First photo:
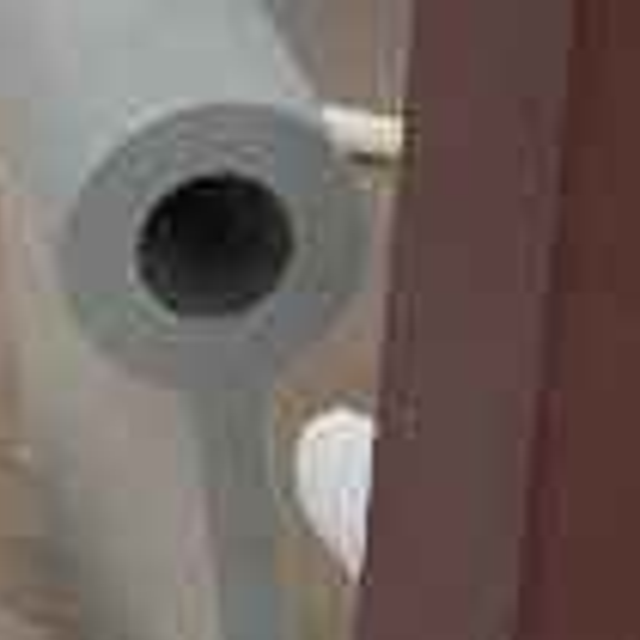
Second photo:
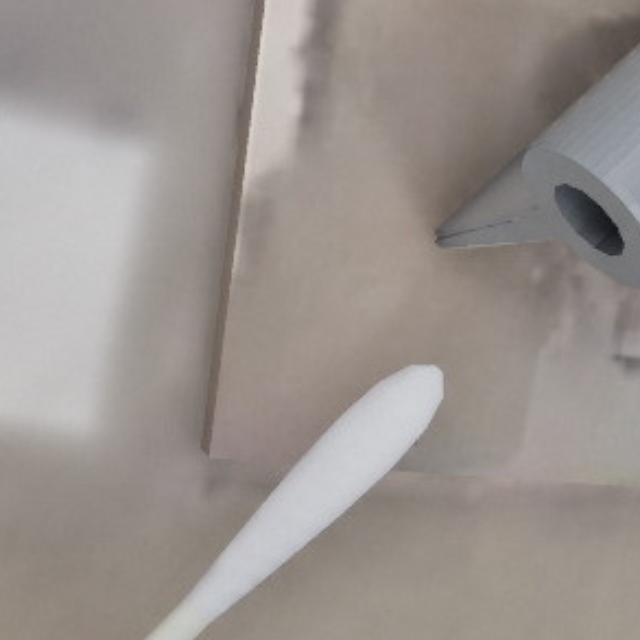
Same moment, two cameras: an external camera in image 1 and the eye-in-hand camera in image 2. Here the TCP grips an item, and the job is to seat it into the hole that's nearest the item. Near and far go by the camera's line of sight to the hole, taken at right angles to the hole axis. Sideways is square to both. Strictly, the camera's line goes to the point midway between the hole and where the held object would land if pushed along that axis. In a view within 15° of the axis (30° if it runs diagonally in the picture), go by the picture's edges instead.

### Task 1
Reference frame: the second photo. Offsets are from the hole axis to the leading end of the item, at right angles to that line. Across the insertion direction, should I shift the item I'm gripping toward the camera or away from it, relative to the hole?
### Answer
I should shift it toward the camera.
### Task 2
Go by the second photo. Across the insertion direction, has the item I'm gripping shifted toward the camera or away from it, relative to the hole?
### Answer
It has shifted away from the camera.
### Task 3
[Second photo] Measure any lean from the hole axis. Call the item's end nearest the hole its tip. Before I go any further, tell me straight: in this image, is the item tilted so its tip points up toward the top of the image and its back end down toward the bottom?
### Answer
Yes
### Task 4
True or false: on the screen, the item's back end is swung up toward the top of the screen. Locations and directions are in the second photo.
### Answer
False
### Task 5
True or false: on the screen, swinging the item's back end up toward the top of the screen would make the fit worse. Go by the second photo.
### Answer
False
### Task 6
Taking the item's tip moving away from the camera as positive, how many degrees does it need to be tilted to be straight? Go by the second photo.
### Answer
-3.8°
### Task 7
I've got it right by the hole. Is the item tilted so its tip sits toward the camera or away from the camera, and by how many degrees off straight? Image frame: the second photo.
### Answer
Tip away from the camera, 3.8°
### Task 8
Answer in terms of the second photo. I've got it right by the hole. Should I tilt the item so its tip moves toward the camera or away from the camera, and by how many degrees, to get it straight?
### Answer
Tip toward the camera, 3.8°
